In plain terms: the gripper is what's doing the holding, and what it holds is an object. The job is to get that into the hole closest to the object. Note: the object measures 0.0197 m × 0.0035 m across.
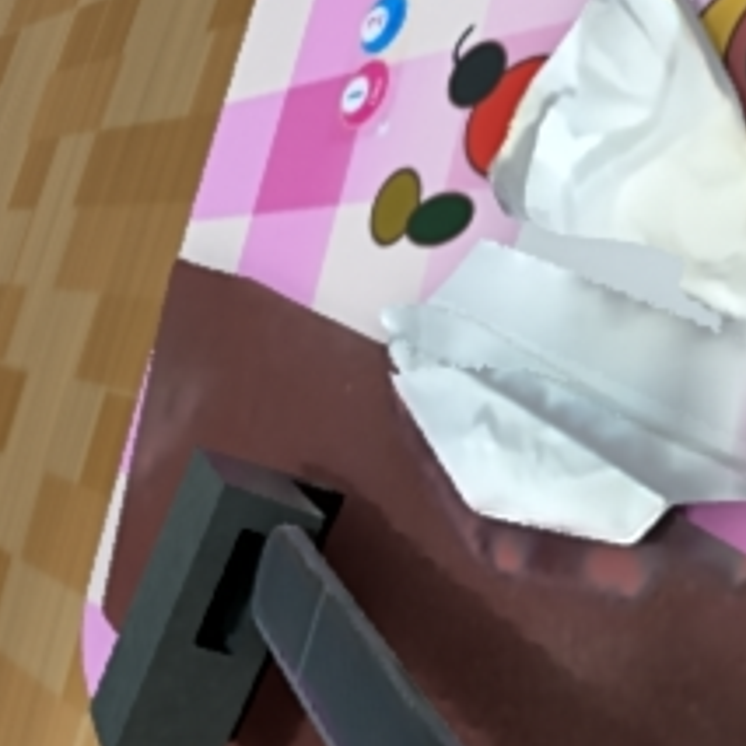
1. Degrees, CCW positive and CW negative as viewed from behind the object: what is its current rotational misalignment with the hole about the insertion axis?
7°
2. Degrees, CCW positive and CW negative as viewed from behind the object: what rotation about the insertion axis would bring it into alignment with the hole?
-7°
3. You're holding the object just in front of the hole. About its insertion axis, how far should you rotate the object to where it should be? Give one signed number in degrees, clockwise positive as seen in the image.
+7°
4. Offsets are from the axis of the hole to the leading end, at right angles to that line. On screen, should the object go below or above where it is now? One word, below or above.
below
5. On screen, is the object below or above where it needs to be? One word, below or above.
above
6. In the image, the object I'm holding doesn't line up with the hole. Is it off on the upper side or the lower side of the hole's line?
upper
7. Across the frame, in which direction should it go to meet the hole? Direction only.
left
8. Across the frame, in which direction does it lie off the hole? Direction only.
right
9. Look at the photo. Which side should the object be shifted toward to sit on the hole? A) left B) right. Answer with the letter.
A
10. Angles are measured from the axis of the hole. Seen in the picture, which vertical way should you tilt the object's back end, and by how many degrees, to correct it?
Up, 5°
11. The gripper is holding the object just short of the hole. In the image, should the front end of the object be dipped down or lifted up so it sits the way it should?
down
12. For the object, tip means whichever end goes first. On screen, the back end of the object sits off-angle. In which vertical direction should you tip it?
Up
